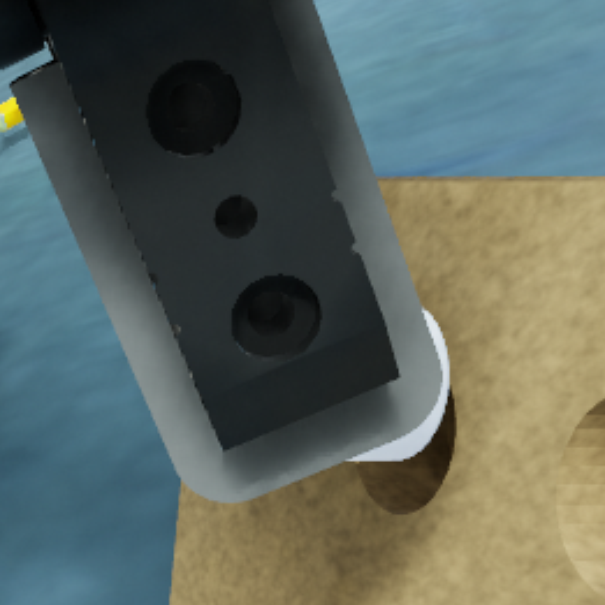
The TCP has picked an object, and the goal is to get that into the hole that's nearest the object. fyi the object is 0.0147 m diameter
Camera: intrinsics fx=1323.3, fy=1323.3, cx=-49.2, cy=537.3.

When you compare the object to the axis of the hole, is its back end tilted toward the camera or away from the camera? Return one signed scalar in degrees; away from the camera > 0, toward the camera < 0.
+1

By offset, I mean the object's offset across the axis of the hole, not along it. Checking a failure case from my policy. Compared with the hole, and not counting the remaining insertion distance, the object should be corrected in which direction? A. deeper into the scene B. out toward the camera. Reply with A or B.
A

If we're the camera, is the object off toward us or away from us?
toward us
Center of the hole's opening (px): [400, 428]
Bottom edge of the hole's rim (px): [397, 514]
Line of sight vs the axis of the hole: 55°
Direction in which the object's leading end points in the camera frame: [0.96, -0.03, 0.27]
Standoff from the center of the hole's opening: 2.1 mm
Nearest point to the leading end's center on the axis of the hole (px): [381, 428]
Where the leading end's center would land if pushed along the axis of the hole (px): [422, 381]
